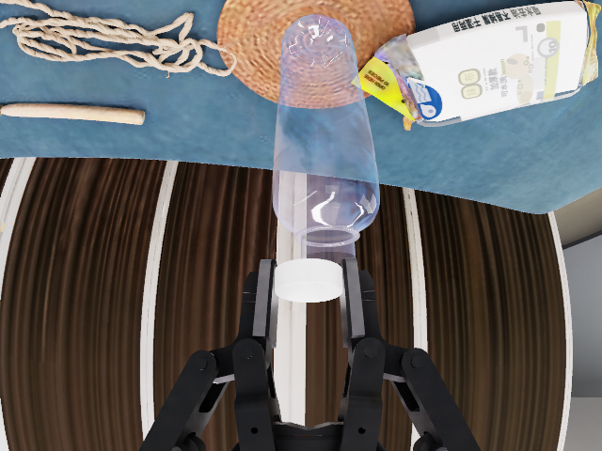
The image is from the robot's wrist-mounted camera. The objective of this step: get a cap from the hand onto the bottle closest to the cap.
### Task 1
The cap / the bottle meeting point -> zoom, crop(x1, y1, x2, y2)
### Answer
crop(210, 160, 400, 350)
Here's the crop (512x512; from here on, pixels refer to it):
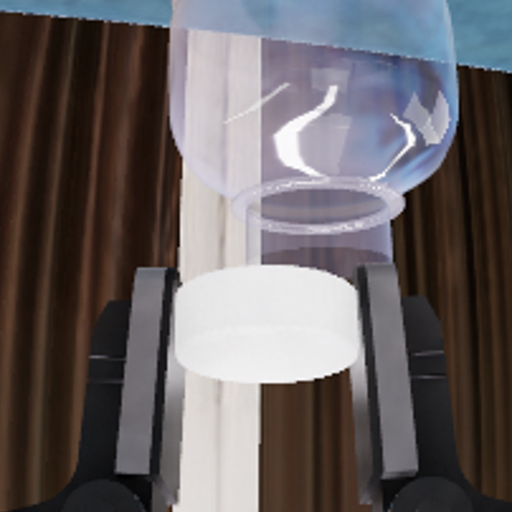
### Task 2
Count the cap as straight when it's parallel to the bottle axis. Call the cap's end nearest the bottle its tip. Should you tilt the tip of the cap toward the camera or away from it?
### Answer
toward
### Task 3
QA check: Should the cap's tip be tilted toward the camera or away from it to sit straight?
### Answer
The tip should be tilted 11° toward the camera.
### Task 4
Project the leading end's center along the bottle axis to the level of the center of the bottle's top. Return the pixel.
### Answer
[266, 214]
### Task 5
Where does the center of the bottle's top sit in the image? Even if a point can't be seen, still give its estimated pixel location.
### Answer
[317, 211]
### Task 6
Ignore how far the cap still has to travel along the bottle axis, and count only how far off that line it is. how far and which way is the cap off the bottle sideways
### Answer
9.1 mm left
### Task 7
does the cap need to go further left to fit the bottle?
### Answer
no
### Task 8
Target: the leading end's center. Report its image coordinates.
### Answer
[266, 300]
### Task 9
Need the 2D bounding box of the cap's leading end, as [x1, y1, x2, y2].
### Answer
[174, 264, 358, 330]
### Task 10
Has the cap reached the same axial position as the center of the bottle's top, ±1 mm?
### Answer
No
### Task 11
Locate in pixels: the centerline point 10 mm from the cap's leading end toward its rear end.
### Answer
[266, 355]
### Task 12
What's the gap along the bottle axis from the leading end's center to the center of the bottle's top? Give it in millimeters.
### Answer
15.7 mm
